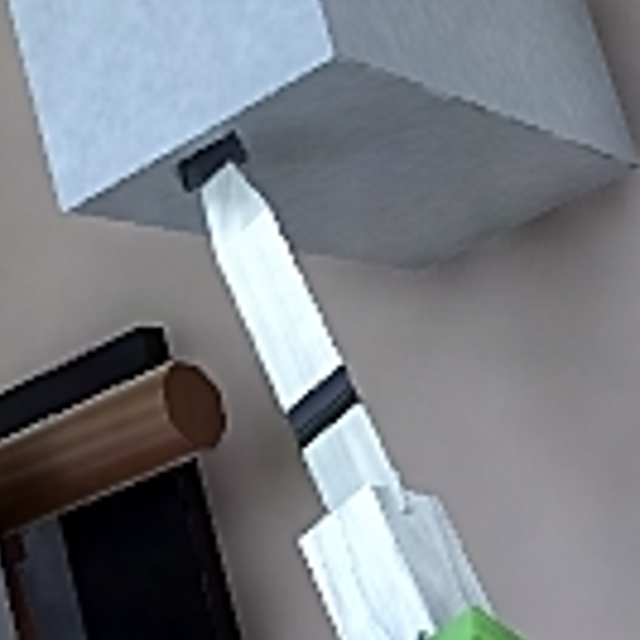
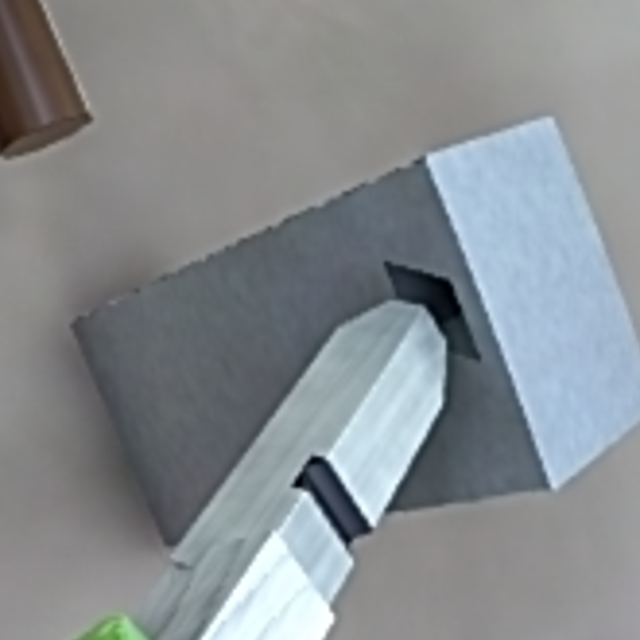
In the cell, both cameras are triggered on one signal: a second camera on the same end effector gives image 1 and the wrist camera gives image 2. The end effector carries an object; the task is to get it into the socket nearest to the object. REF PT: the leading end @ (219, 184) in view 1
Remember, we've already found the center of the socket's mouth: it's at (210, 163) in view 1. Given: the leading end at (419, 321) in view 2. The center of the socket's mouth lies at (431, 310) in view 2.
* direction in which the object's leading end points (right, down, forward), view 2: [0.49, -0.63, 0.61]
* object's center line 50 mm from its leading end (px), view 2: (270, 552)
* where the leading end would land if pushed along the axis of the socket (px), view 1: (213, 161)

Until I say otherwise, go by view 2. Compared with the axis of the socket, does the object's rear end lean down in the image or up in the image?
down

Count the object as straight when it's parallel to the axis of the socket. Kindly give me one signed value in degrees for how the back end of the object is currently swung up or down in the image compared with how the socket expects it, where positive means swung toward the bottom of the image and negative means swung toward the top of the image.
+17°
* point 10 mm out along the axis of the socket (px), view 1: (228, 229)
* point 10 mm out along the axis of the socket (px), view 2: (390, 331)
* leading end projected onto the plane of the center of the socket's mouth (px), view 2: (432, 314)
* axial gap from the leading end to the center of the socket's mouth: 3.4 mm

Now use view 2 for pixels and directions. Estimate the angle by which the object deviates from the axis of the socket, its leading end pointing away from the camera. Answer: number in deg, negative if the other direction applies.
8

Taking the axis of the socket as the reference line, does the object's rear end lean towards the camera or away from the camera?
towards

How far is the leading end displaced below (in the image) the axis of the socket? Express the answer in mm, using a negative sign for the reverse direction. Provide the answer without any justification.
0.5

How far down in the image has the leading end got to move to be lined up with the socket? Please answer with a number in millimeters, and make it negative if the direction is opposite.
-0.5

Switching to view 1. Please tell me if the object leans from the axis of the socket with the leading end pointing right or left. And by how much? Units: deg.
left, 7°

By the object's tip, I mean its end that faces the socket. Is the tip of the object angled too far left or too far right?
Too far left
